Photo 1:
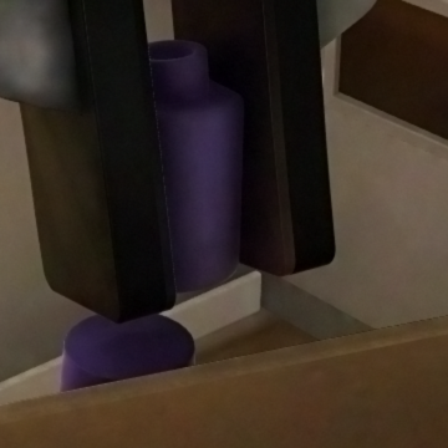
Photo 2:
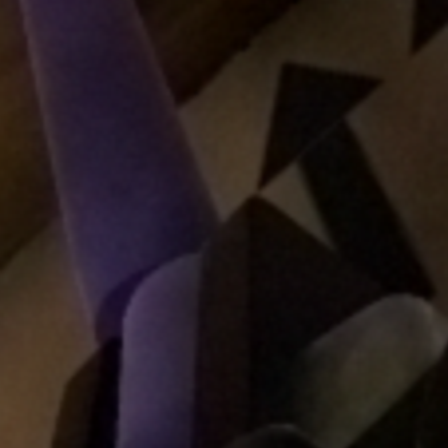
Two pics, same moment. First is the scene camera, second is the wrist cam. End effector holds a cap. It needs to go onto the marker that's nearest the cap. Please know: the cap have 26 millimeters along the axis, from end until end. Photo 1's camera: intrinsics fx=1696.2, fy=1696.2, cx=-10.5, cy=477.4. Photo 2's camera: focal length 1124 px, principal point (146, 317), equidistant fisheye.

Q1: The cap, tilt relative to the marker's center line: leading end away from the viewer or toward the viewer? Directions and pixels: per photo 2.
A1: away
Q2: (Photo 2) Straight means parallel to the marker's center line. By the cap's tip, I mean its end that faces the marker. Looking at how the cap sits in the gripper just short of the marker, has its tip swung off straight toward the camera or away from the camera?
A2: Its tip has swung 6° away from the camera.
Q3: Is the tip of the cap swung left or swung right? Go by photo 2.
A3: It's swung right.
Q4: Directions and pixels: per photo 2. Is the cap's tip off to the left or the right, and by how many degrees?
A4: The right, 6°
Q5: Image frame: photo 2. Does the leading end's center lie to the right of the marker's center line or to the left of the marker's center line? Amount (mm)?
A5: 3.7 mm right
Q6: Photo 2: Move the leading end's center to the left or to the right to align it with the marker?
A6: left
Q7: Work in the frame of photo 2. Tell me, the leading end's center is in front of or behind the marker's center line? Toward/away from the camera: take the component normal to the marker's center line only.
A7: in front
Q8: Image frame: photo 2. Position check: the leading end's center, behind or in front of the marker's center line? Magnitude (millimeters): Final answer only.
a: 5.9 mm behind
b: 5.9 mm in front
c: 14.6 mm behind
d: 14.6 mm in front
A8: b
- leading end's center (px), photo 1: (172, 268)
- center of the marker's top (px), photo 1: (129, 343)
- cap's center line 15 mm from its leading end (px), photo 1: (167, 146)
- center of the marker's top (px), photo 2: (170, 322)
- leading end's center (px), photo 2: (210, 319)
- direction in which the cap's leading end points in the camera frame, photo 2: [-0.04, -0.60, 0.80]
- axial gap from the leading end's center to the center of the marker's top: 7.4 mm
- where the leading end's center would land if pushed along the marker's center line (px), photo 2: (194, 269)
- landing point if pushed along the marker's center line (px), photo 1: (169, 321)
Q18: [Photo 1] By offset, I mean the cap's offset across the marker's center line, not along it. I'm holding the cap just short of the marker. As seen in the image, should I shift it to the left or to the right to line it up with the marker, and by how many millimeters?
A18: To the left, 4.6 mm
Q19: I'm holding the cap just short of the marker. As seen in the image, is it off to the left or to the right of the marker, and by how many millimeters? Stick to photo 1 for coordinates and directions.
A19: To the right, 4.6 mm
